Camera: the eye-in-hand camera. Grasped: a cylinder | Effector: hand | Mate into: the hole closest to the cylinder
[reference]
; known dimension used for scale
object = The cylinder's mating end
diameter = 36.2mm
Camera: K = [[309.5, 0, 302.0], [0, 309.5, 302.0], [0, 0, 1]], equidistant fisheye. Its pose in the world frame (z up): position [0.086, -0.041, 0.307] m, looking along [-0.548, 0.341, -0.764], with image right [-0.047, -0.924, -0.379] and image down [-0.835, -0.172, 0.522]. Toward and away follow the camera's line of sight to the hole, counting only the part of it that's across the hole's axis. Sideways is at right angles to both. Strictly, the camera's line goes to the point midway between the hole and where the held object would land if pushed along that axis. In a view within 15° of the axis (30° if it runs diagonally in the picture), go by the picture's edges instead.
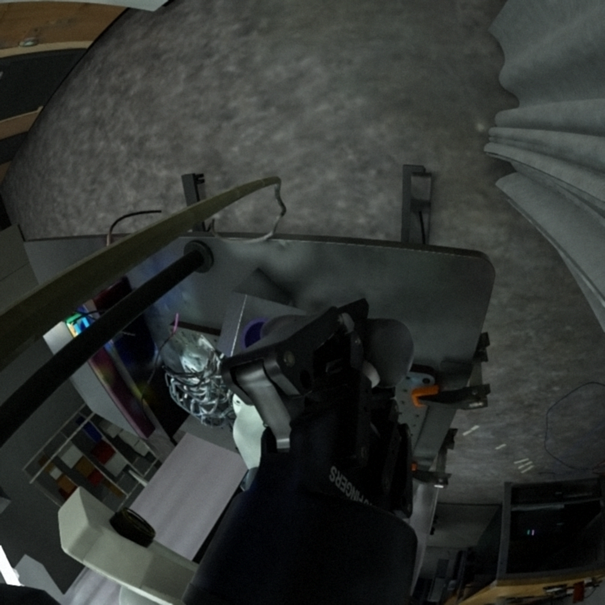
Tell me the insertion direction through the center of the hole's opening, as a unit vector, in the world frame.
[-0.35, 0.80, -0.48]
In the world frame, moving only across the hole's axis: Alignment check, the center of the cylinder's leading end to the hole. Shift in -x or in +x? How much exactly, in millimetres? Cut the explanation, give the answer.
12.9 mm -x
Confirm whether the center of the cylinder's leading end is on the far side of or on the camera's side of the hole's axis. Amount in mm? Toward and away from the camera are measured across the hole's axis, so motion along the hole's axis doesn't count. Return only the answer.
9.9 mm to the camera's side
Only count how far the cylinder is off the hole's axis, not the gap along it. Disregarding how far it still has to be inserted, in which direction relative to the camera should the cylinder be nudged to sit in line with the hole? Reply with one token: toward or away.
away
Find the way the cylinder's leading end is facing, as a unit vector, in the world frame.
[-0.43, 0.79, -0.44]
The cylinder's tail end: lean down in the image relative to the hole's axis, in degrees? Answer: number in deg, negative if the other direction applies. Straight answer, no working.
-5
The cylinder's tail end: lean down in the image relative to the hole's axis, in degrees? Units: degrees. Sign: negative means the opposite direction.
-5
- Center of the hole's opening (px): (260, 339)
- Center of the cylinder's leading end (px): (271, 333)
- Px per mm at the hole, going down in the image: 0.9
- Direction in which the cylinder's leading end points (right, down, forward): [-0.55, -0.01, 0.84]
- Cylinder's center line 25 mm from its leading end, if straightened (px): (283, 338)
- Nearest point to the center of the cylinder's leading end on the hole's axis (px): (275, 345)
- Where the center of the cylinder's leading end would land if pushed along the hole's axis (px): (256, 327)
